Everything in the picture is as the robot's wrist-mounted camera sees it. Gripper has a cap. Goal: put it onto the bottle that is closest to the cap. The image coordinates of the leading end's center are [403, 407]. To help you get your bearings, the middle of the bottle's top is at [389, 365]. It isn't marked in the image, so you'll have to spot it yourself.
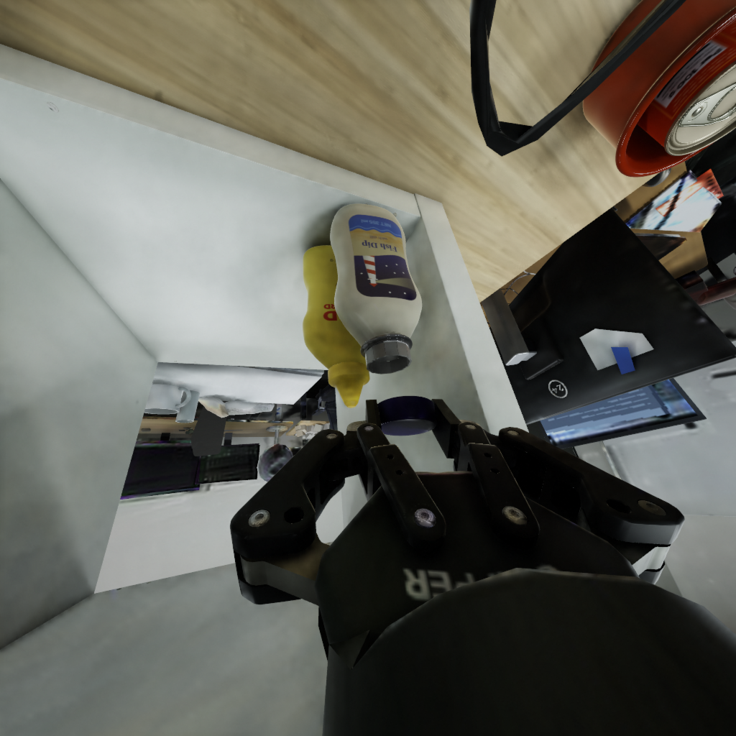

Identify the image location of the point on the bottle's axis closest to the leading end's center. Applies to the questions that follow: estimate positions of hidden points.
[396, 409]
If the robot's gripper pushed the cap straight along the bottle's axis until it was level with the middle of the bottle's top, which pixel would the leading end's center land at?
[395, 362]
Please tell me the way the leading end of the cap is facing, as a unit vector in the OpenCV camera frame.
[-0.02, -0.86, 0.51]
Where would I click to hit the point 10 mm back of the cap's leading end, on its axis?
[405, 421]
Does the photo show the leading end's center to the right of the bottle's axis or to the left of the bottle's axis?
Right
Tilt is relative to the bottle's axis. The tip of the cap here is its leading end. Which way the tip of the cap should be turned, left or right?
It should be turned to the left.
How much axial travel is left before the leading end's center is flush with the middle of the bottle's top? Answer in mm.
34.4 mm
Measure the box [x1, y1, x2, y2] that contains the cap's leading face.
[374, 395, 433, 417]
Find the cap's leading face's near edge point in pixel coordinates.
[402, 395]
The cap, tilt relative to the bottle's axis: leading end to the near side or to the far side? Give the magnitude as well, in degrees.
7° to the far side
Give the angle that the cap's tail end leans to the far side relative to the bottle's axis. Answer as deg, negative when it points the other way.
-7
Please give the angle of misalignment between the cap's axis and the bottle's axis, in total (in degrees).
8
